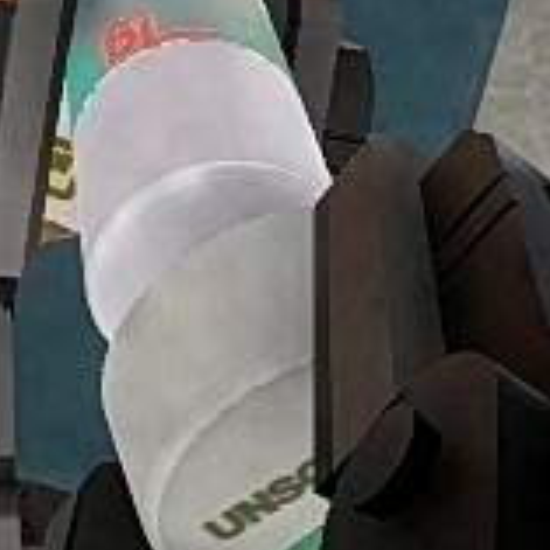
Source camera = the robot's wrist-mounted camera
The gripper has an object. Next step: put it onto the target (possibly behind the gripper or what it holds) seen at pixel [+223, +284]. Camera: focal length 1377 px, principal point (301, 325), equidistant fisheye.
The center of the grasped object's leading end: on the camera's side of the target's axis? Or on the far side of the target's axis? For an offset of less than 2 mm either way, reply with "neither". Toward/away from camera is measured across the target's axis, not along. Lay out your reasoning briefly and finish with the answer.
Leading end at (290, 354), target at (223, 284)
Gap along the axis ≈ 12.5 mm
Pushed straight on, it lands at (266, 265)
Its miss has a component of 8.5 px towards the camera
Scale that way ≈ 8.91 px/mm
Offset = 8.5 / 8.91 = 1.0 mm
Answer: neither
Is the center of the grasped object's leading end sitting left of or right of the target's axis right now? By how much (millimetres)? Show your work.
Leading end at (290, 354), target at (223, 284)
Gap along the axis ≈ 12.5 mm
Pushed straight on, it lands at (266, 265)
Its miss has a component of 46.3 px right
Scale that way ≈ 11.25 px/mm
Offset = 46.3 / 11.25 = 4.1 mm
Answer: Right, 4.1 mm
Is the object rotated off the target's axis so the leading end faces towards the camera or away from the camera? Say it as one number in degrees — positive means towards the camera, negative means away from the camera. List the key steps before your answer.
If it were straight, the object would be seen about 41° from end-on
It's seen about 49° from end-on
Its tail end leans 49 - 41 = 8° away from the camera, so its leading end points towards the camera
Answer: 8
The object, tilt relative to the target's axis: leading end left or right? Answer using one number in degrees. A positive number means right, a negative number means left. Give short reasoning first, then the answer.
Leading end at (290, 354)
10 mm back along its center line: (329, 444)
If it were straight, that would be at (313, 438)
The difference has a component of 14.8 px right
At about 13.03 px/mm, that's 14.8 / 13.03 = 1.1 mm
Its tail end leans asin(1.1 / 10) = 6° that way, so its leading end points left
Answer: -6
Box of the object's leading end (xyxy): [101, 201, 469, 482]
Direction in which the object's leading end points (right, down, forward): [-0.31, -0.68, 0.67]
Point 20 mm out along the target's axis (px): (258, 437)
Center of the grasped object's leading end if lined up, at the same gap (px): (244, 375)
